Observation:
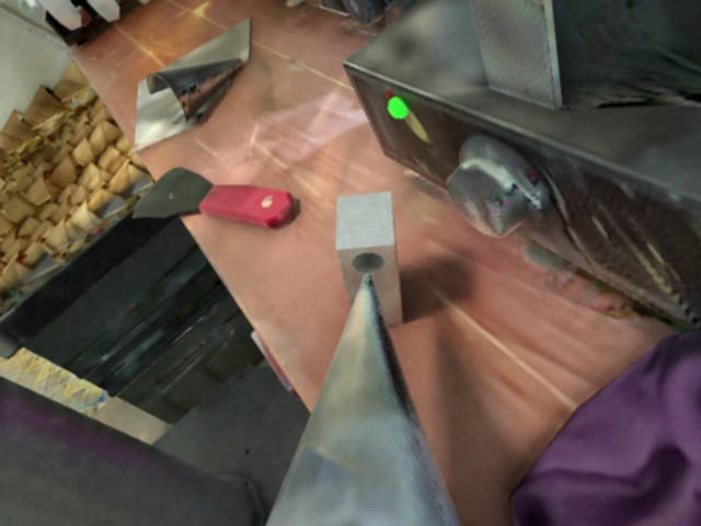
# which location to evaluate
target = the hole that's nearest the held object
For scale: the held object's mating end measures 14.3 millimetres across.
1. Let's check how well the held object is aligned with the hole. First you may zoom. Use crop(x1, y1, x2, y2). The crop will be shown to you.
crop(290, 200, 460, 370)
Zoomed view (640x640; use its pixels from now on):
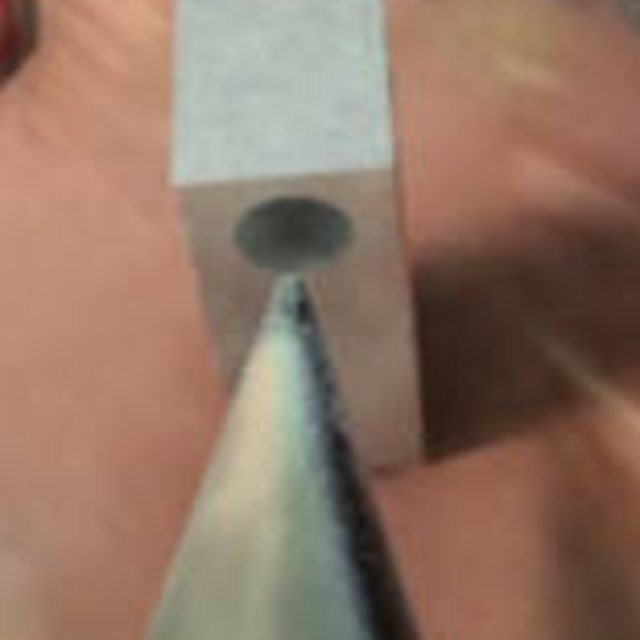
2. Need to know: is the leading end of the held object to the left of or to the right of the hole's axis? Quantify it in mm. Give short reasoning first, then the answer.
Leading end at (291, 277), hole at (294, 235)
Gap along the axis ≈ 2.9 mm
Pushed straight in, it lands at (291, 259)
Its miss has a component of 3.3 px left
Scale that way ≈ 7.43 px/mm
Offset = 3.3 / 7.43 = 0.4 mm
So: 0.4 mm left
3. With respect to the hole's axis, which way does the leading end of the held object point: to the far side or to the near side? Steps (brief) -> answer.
If it were straight, the held object would be seen about 53° from end-on
It's seen about 40° from end-on
Its tail end leans 53 - 40 = 13° to the near side, so its leading end points to the far side
So: far side
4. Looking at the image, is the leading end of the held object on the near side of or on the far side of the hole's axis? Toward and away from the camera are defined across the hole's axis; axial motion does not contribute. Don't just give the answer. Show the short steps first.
Leading end at (291, 277), hole at (294, 235)
Gap along the axis ≈ 2.9 mm
Pushed straight in, it lands at (291, 259)
Its miss has a component of 23.9 px to the far side
Scale that way ≈ 4.61 px/mm
Offset = 23.9 / 4.61 = 5.2 mm
So: far side
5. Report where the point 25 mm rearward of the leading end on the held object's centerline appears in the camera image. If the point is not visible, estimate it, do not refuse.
(289, 406)
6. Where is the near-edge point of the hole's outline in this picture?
(293, 196)
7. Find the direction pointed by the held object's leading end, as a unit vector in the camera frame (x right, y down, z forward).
[0.04, -0.63, 0.78]
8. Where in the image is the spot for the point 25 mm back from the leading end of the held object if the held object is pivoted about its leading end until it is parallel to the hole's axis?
(295, 434)
